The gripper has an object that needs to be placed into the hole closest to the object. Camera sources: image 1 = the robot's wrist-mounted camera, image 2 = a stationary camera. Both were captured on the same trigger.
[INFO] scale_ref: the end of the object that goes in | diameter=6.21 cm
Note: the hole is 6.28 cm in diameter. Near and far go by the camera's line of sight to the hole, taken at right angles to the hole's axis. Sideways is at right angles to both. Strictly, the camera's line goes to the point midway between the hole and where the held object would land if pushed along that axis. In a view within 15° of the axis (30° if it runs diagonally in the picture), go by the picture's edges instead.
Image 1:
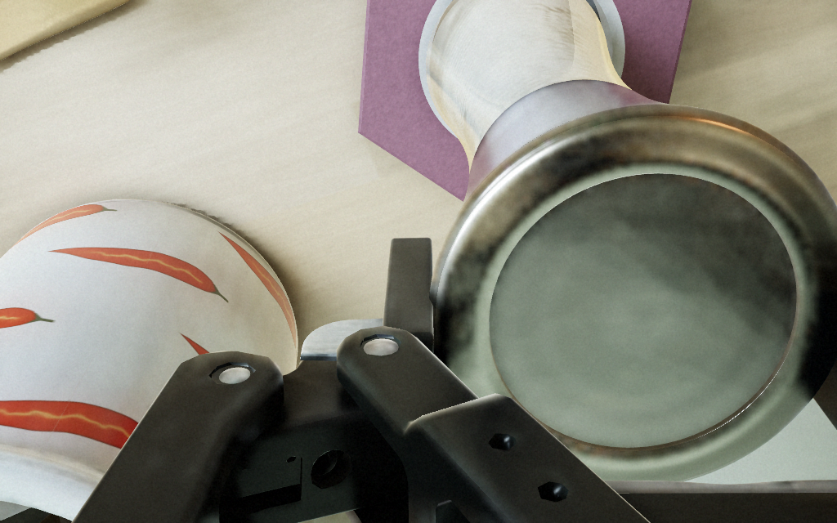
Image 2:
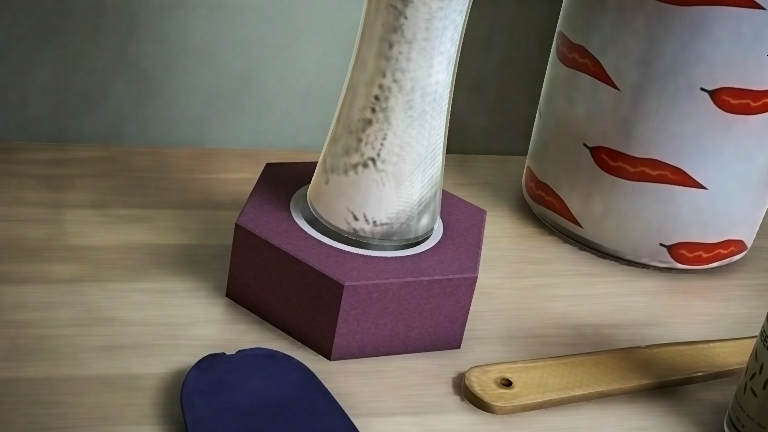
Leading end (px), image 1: (516, 65)
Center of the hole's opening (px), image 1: (521, 59)
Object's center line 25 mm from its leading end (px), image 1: (524, 82)
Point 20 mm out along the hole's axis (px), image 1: (529, 75)
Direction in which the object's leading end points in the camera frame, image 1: [0.00, -0.40, 0.92]
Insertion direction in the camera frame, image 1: [-0.02, -0.45, 0.89]
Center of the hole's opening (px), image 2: (367, 215)
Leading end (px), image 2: (373, 207)
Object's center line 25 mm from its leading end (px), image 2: (383, 160)
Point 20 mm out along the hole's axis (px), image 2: (374, 176)
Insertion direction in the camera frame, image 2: [-0.17, 0.86, 0.47]
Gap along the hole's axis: 3.9 mm
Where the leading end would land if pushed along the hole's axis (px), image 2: (371, 214)
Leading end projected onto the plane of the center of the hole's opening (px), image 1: (515, 62)
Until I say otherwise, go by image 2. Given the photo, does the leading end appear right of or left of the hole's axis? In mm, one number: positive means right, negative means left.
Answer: +2.2
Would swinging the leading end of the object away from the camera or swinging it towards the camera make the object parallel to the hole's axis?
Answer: Towards
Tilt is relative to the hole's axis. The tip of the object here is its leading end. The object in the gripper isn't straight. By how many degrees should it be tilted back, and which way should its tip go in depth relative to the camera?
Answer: 3°, tip toward the camera
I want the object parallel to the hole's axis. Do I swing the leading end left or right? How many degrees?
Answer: 1° right
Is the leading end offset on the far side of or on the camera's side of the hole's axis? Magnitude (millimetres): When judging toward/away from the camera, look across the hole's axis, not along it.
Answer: 1.2 mm to the far side
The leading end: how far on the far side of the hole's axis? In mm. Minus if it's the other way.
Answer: +1.2
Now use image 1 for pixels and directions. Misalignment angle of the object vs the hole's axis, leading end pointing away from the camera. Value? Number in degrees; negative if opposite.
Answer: +3
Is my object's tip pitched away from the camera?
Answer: Yes.
